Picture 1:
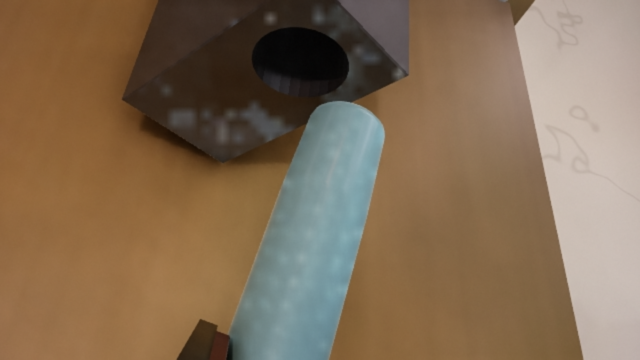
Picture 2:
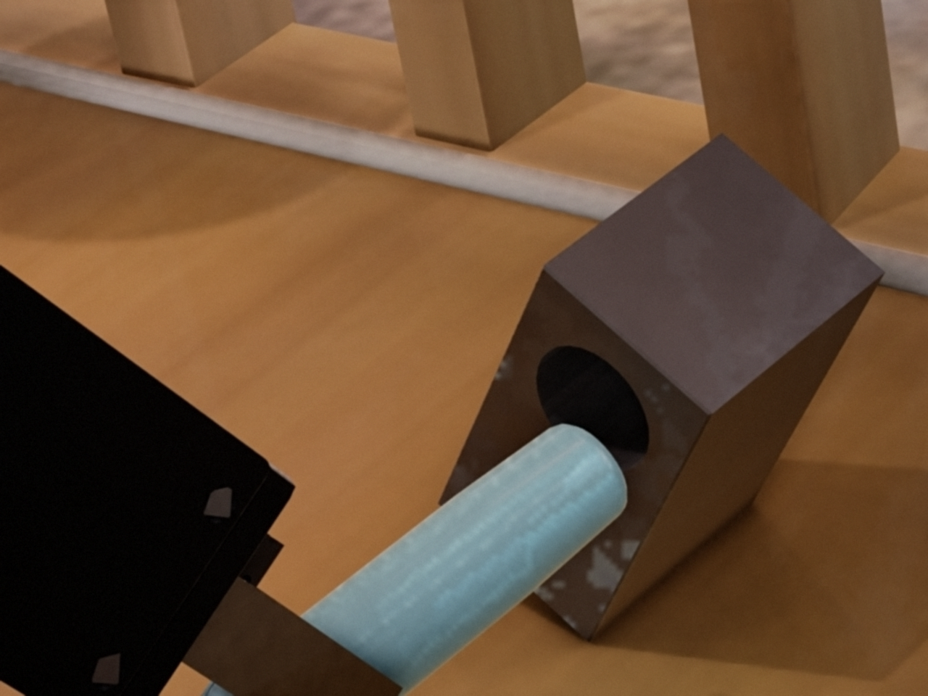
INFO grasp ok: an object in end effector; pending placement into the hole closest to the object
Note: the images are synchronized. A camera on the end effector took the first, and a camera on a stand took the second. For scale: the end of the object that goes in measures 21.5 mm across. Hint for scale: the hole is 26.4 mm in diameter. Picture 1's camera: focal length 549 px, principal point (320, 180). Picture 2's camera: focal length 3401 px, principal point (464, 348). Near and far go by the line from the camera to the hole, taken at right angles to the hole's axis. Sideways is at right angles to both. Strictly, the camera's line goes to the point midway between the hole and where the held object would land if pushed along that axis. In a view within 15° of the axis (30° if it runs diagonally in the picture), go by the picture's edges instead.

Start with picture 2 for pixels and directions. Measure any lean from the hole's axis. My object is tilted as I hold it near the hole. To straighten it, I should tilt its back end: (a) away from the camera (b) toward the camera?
b
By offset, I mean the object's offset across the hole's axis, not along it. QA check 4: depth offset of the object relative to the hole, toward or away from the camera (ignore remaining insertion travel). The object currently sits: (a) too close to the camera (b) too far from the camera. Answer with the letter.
a
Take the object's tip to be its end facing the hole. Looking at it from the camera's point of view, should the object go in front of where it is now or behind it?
behind
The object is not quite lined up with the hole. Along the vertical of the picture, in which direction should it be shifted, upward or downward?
Upward
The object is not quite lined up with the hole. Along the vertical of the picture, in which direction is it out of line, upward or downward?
Downward
